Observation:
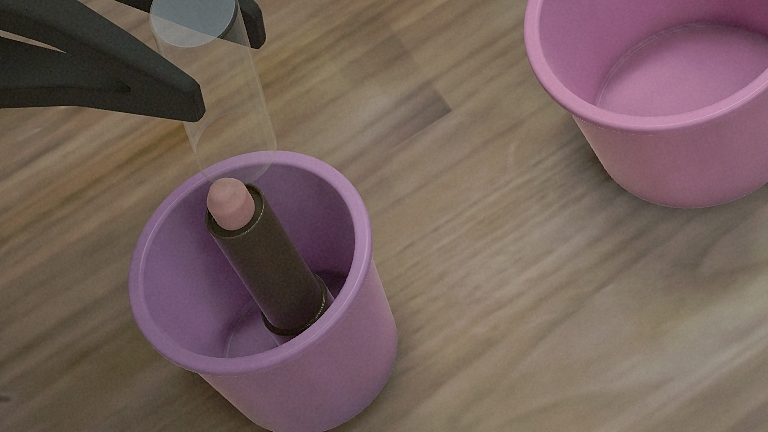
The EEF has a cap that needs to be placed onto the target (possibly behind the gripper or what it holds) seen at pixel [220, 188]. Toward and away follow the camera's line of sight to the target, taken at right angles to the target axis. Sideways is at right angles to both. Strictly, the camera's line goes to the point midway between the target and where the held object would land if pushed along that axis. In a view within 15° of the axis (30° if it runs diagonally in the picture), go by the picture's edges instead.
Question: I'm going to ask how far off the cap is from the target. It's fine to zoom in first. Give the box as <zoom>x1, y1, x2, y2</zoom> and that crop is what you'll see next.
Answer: <zoom>130, 70, 340, 280</zoom>
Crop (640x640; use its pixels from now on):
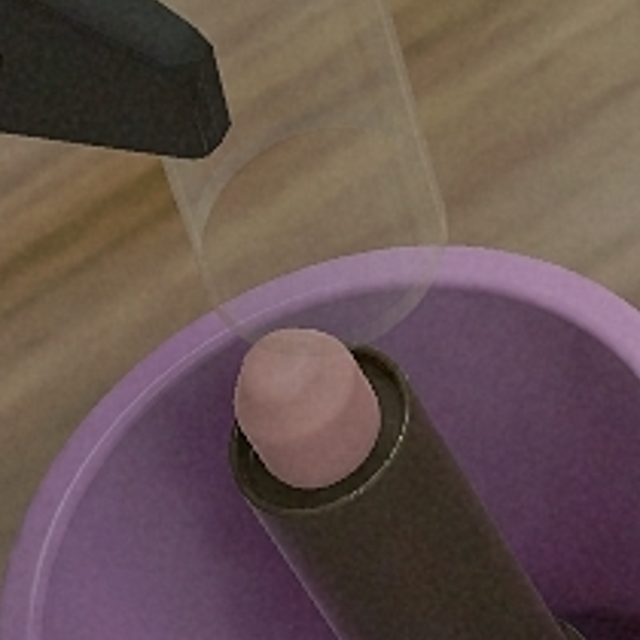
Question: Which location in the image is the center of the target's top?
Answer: (276, 359)
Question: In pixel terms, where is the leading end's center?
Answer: (323, 240)
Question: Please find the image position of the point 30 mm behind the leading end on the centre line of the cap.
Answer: (258, 41)
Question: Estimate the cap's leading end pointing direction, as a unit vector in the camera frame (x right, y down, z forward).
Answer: [0.09, 0.45, 0.89]
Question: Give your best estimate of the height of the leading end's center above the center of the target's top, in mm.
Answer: 6.6 mm
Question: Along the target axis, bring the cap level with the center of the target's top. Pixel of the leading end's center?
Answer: (352, 287)
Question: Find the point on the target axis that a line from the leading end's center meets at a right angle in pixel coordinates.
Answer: (245, 314)
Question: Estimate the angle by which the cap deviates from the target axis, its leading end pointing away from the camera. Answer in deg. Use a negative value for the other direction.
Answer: 11
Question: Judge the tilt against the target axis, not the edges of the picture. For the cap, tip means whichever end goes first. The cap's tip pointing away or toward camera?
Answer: away
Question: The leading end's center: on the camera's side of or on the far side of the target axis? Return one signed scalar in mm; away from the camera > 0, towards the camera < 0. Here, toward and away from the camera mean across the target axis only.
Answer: 2.0
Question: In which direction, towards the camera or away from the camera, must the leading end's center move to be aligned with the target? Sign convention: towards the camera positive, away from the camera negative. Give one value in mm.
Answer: 2.0
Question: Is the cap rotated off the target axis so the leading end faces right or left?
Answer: left
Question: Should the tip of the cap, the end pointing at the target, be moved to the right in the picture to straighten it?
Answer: Yes
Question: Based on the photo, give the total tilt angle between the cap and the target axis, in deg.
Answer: 13 degrees
